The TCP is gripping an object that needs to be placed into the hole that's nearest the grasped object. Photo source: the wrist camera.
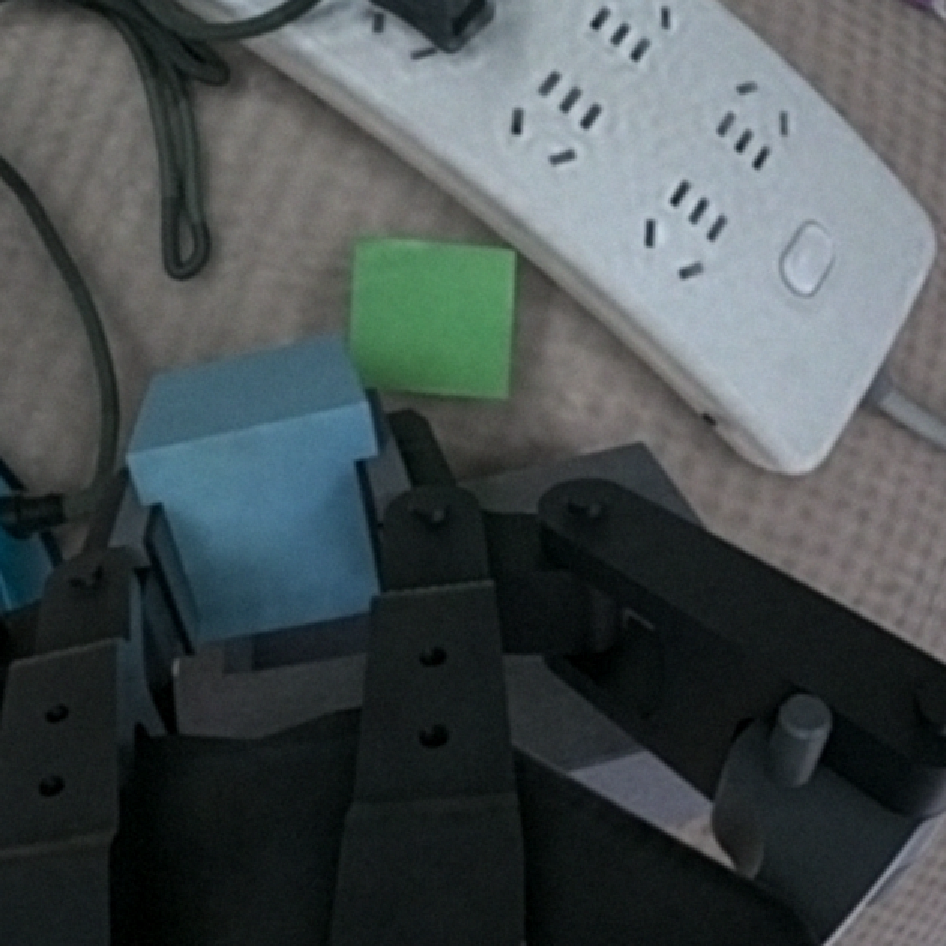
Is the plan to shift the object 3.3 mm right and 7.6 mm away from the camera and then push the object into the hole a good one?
No. Swing the object's rear end 4° towards the camera, pivoting on its leading end. Turn it 2° clockwise, as seen from its rear end. Then make that move, and guide it straight in.
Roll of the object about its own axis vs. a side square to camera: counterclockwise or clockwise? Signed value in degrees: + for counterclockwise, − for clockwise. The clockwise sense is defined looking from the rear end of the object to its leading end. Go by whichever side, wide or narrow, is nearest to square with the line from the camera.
-5
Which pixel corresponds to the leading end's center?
(292, 566)
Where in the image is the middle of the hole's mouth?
(318, 594)
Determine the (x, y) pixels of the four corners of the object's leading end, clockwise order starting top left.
(202, 534), (375, 499), (405, 604), (192, 644)
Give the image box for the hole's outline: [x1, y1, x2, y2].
[222, 523, 425, 675]
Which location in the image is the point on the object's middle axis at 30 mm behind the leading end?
(255, 417)
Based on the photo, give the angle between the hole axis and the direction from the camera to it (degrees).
49°
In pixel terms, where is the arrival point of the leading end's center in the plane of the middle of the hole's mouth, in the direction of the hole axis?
(308, 624)
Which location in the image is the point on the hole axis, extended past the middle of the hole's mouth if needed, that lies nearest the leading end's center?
(303, 537)
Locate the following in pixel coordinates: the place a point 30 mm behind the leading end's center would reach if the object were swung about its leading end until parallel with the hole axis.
(253, 424)
